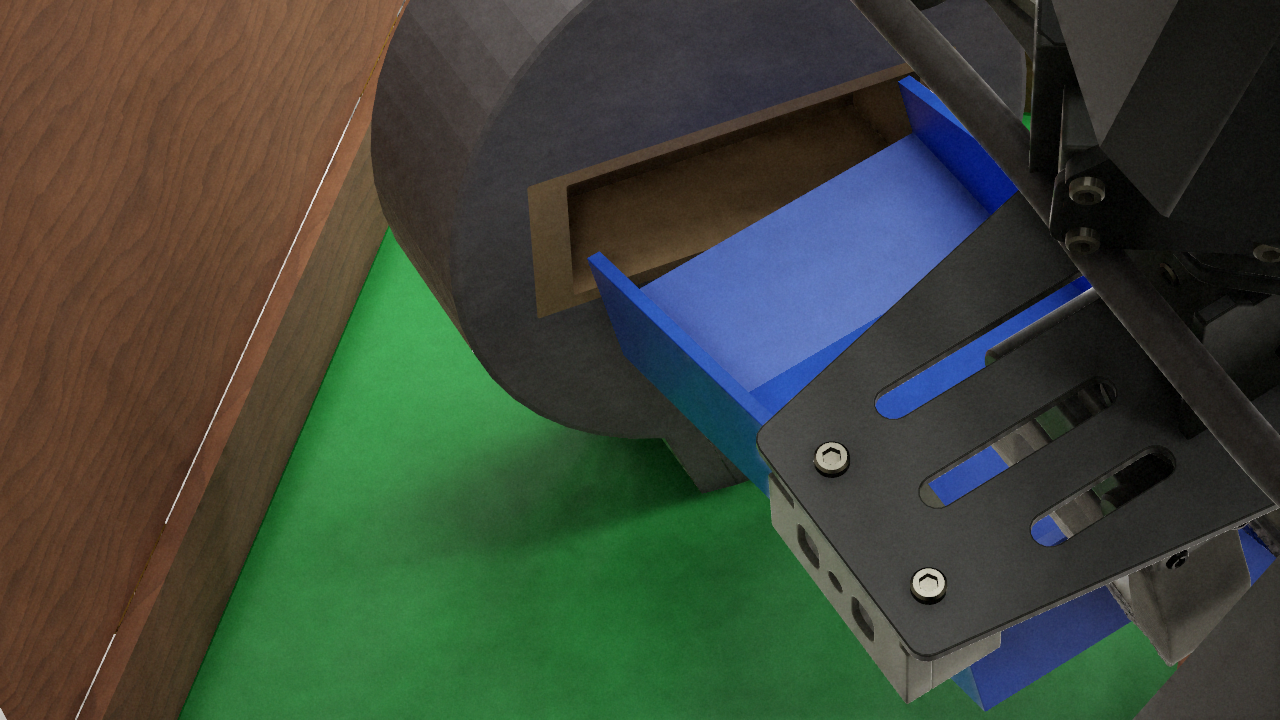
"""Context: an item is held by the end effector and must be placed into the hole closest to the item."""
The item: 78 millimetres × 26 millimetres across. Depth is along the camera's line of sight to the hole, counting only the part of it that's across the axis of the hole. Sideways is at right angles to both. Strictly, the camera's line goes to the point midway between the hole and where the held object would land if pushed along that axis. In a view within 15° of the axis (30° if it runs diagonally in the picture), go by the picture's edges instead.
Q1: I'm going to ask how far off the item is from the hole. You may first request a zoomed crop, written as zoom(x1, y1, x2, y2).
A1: zoom(500, 0, 1070, 570)
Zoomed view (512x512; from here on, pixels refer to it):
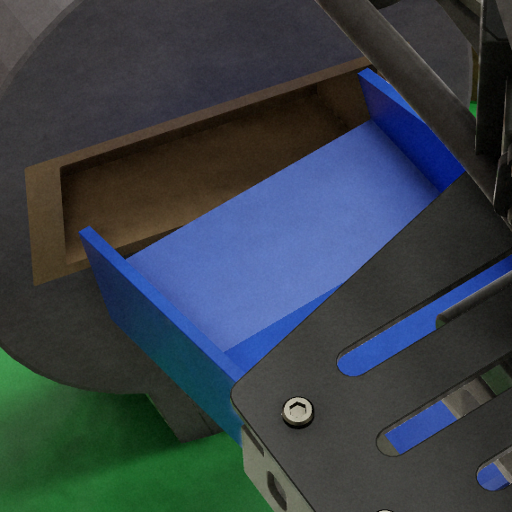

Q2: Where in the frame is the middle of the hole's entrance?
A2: (222, 163)

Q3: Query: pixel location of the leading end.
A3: (239, 192)

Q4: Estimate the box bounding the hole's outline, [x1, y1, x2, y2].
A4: [59, 62, 377, 265]

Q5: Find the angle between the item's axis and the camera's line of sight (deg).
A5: 39.1 deg

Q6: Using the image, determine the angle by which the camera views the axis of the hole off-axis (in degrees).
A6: 45.4 deg

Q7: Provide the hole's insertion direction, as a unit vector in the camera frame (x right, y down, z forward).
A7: [-0.43, -0.58, 0.69]

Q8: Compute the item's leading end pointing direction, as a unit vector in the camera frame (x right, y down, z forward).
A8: [-0.45, -0.44, 0.77]

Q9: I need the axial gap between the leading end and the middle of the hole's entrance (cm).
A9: 0.72 cm

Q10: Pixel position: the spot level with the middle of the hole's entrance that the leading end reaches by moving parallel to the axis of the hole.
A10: (225, 175)

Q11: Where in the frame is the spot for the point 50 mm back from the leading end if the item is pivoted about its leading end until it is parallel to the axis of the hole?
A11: (345, 320)

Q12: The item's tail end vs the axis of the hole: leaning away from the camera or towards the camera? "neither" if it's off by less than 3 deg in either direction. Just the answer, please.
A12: Towards

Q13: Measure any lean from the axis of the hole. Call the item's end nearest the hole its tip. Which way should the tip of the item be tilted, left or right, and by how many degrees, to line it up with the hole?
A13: Right, 6.2 degrees

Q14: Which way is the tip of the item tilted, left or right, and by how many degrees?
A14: Left, 6.2 degrees

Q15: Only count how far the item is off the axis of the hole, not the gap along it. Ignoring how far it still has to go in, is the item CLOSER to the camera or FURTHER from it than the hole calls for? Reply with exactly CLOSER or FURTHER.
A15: FURTHER

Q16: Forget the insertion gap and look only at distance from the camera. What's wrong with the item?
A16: Too far from the camera.

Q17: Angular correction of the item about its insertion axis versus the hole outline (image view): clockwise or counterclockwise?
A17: clockwise

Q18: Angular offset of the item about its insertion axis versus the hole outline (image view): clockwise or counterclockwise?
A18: counterclockwise
